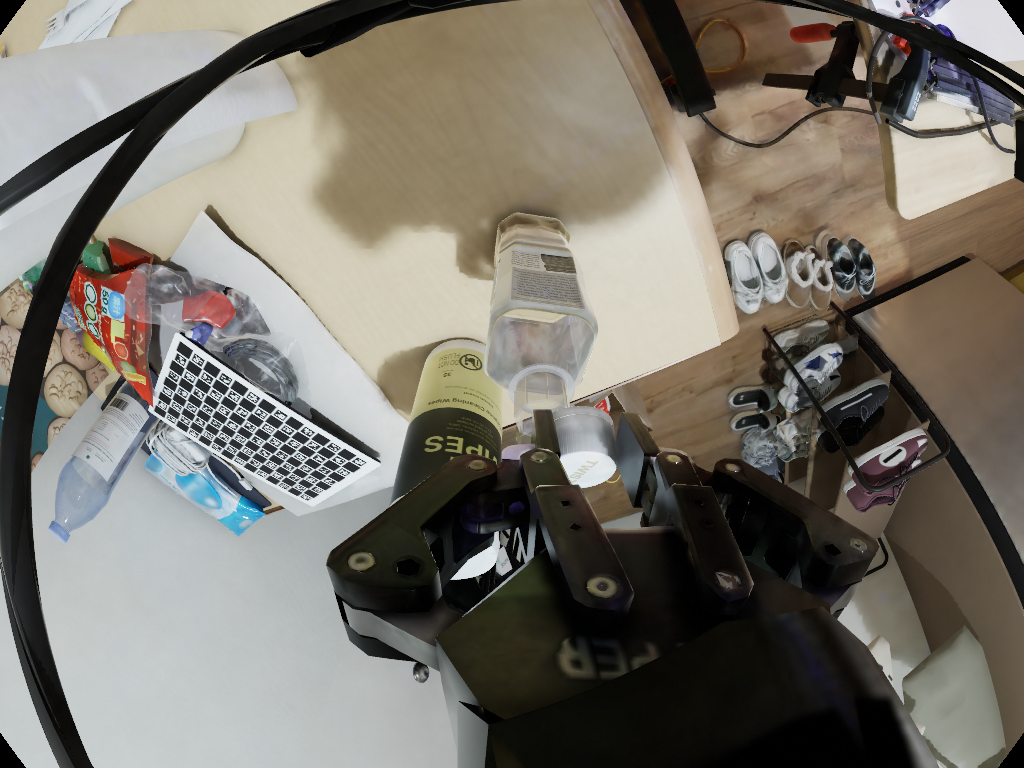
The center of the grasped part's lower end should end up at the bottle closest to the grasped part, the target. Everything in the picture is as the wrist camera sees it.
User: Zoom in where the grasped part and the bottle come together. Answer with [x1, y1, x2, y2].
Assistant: [450, 320, 660, 530]
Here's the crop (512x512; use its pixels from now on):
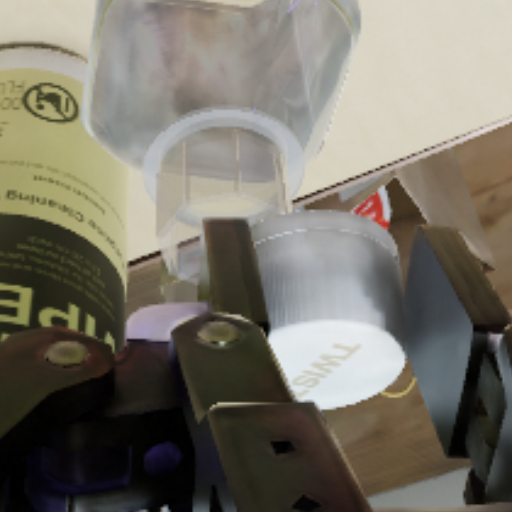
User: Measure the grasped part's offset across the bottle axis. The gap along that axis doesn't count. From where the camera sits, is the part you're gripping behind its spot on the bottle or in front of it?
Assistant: In front
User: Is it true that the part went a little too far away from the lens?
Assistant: No
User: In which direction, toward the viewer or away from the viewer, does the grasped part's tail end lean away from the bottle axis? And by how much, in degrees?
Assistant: 7.3° away
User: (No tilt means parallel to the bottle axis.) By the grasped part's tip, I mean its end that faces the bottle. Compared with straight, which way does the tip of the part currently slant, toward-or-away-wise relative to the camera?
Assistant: Toward the camera
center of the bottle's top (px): [227, 243]
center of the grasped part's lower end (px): [308, 265]
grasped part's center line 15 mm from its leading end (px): [316, 336]
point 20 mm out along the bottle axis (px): [232, 324]
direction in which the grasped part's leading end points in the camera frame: [0.00, -0.73, 0.68]
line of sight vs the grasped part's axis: 53.7°
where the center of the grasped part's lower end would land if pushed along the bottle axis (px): [303, 226]
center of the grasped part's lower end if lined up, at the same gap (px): [229, 283]
